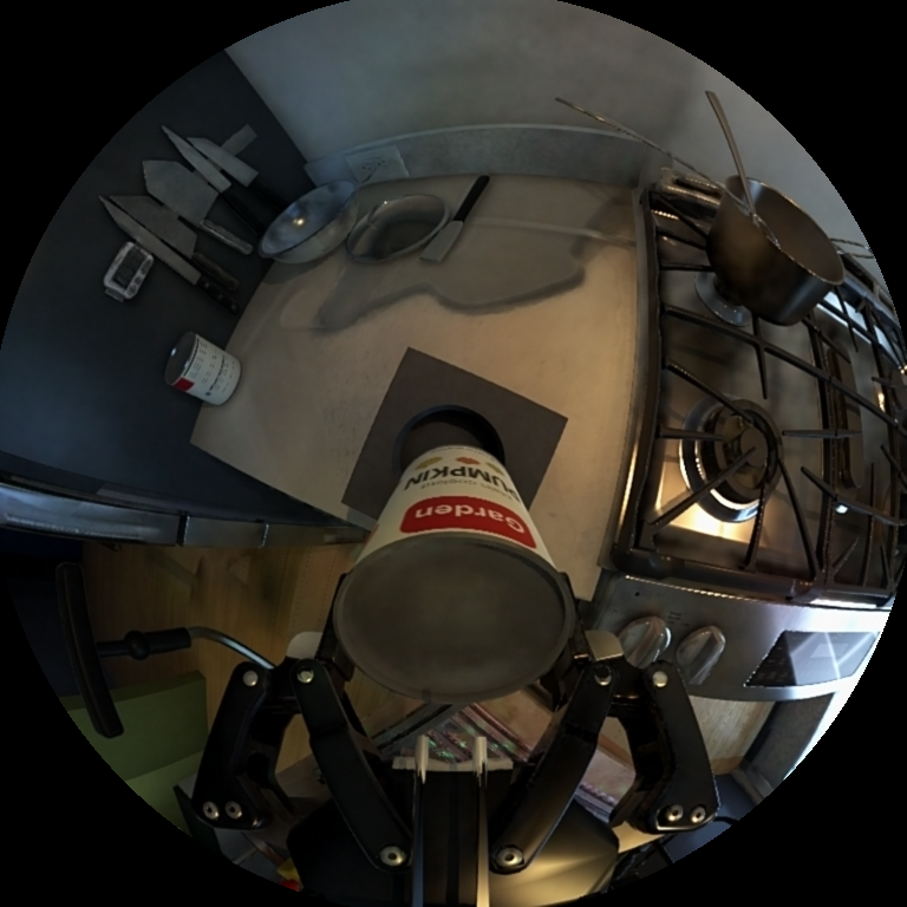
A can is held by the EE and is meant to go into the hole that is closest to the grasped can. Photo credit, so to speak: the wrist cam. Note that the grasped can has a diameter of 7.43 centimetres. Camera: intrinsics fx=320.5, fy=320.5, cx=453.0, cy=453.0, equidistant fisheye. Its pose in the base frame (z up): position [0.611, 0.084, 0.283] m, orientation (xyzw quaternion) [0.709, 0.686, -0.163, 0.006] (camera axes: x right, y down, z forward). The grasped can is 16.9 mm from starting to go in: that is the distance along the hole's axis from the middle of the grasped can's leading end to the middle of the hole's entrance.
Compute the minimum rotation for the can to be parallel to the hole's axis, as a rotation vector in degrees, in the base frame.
[0, -11, 3]
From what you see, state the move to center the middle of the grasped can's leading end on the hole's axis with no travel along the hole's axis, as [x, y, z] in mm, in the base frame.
[-23.5, -3.0, 7.0]
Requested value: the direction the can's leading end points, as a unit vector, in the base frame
[-0.44, -0.20, -0.88]
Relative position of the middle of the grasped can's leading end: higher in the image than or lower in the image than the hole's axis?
lower
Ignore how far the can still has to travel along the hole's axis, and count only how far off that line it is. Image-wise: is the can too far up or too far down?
Too far down
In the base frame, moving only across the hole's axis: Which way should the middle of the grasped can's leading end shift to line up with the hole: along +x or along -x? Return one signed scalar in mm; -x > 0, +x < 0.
24
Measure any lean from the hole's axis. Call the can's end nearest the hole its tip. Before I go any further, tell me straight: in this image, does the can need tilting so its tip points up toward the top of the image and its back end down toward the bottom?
No
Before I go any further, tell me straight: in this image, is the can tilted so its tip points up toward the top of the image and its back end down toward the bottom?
Yes
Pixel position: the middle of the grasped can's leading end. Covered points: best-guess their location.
(455, 503)
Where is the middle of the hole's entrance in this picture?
(448, 461)
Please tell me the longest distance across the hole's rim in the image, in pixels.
113
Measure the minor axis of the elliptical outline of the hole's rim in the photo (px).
112
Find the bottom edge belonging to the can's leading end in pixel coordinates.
(455, 555)
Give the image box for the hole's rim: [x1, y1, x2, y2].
[392, 405, 504, 517]
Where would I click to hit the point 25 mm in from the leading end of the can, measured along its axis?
(455, 520)
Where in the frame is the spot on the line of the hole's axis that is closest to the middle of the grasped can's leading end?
(447, 463)
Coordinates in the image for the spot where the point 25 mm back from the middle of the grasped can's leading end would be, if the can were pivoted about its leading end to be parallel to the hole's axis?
(455, 511)
